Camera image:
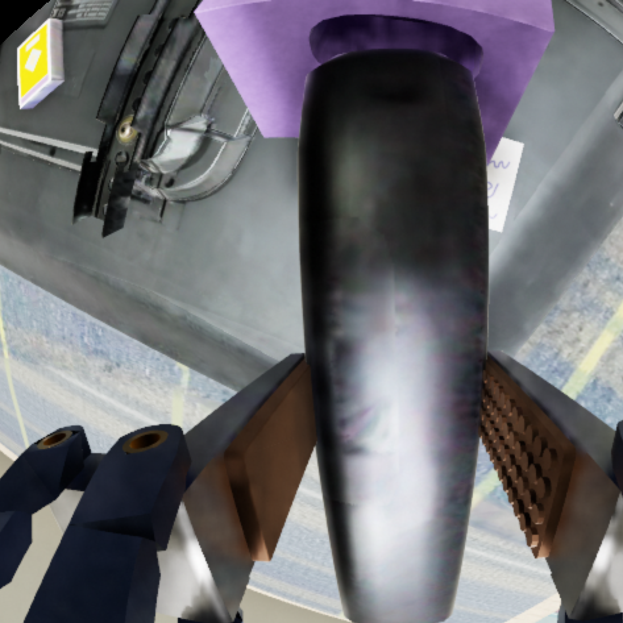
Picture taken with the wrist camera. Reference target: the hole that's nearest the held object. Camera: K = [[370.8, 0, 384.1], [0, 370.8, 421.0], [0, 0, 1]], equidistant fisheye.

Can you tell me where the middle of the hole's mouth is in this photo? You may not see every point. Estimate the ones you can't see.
[394, 50]
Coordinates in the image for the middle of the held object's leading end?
[389, 65]
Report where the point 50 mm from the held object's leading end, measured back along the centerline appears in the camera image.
[393, 238]
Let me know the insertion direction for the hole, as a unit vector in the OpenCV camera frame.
[0.18, -0.98, -0.12]
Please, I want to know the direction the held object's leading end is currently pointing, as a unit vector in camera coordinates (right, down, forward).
[-0.02, -0.93, -0.37]
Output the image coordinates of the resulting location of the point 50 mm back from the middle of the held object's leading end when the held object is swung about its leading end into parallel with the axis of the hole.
[347, 221]
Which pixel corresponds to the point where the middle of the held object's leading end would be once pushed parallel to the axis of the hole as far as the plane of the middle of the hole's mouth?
[393, 50]
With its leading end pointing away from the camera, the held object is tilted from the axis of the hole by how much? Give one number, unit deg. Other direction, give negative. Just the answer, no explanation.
-13.1
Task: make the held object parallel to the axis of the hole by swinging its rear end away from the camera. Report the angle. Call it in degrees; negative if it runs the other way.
-13.1
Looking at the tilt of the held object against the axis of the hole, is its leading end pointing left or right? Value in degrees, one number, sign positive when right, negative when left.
-13.5
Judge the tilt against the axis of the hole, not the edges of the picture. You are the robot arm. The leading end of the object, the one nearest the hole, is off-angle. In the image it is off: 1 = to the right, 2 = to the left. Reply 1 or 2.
2
